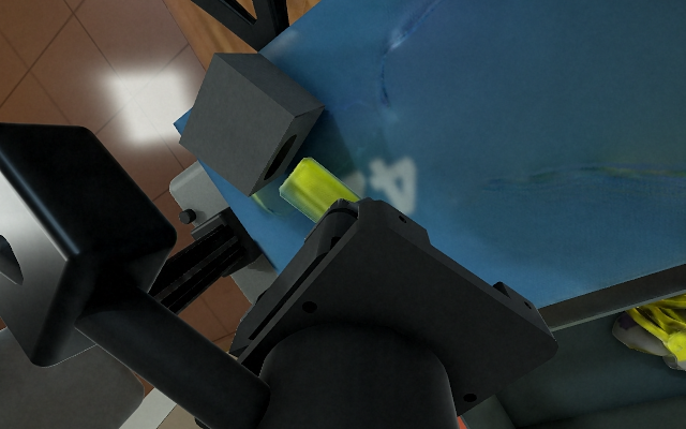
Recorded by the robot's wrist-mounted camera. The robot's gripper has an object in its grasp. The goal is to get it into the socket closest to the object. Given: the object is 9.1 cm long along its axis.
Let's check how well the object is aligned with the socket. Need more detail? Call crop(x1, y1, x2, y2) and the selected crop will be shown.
crop(220, 110, 360, 250)
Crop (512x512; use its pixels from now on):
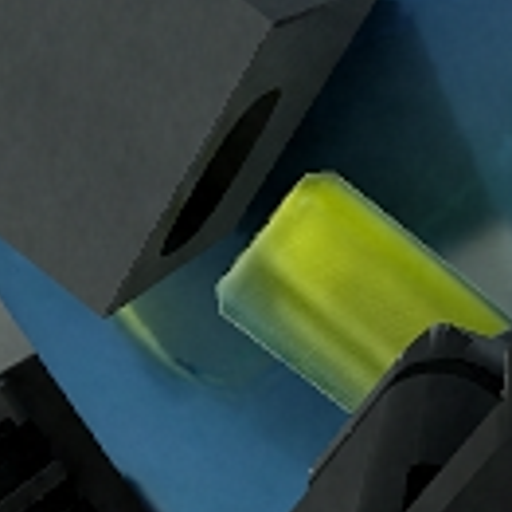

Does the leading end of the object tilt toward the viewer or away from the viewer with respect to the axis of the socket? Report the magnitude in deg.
11° toward

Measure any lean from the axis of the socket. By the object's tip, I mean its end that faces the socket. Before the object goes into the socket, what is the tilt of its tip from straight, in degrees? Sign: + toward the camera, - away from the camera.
+11°

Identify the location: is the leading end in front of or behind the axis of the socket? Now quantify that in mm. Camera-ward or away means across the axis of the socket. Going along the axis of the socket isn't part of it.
Hard to tell from this view: somewhere between 5 mm in front and 7 mm behind. A closer look or another angle would help.

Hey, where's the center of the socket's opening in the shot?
(220, 174)

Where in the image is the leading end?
(259, 231)

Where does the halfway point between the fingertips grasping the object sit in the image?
(510, 412)

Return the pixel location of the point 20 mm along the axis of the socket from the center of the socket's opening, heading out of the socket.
(328, 260)

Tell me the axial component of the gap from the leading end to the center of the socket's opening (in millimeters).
10

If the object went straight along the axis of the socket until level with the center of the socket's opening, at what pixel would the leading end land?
(206, 188)

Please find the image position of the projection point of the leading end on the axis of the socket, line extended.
(273, 216)
